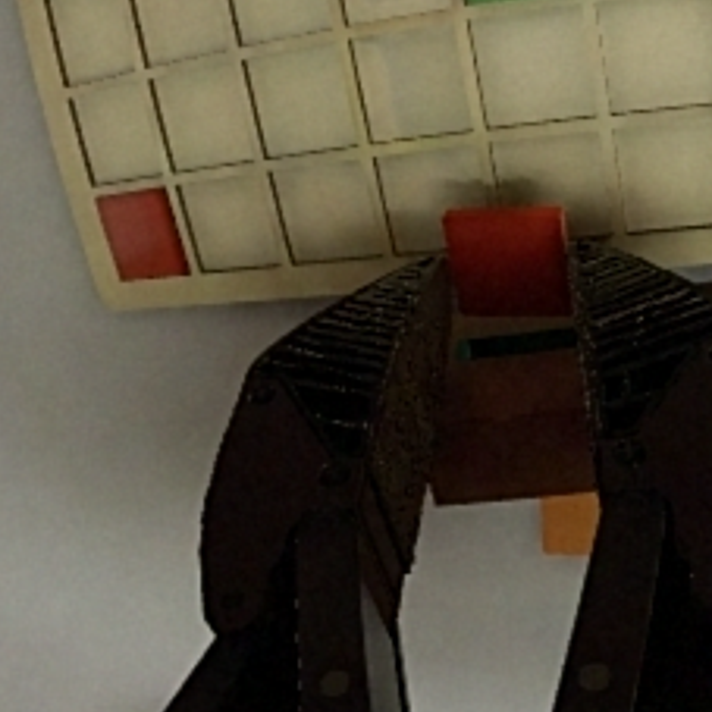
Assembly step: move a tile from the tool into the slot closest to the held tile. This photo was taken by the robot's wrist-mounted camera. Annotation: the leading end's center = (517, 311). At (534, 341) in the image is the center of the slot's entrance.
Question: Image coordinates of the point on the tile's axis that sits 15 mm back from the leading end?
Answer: (508, 253)
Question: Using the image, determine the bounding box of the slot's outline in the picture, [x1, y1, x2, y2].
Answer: [465, 324, 603, 359]
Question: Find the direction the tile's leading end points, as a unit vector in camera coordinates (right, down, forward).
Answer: [0.14, 0.85, 0.51]
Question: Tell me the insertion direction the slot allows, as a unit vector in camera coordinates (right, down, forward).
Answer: [0.15, 0.93, 0.35]
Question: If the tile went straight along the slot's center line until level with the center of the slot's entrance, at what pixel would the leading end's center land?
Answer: (523, 341)
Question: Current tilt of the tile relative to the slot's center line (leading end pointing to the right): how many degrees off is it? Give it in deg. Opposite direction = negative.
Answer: 0
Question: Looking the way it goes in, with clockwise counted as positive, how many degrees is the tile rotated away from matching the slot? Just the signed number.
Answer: +10
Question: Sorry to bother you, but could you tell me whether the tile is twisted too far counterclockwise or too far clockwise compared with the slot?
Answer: Clockwise
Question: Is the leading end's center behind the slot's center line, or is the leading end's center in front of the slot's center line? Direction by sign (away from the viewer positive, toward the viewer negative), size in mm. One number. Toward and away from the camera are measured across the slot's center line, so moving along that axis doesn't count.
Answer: +1
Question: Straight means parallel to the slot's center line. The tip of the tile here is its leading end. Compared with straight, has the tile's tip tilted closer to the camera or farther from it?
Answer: Farther from the camera.
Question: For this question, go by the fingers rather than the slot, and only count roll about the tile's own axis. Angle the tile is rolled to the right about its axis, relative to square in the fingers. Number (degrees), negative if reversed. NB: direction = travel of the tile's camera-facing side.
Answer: -10
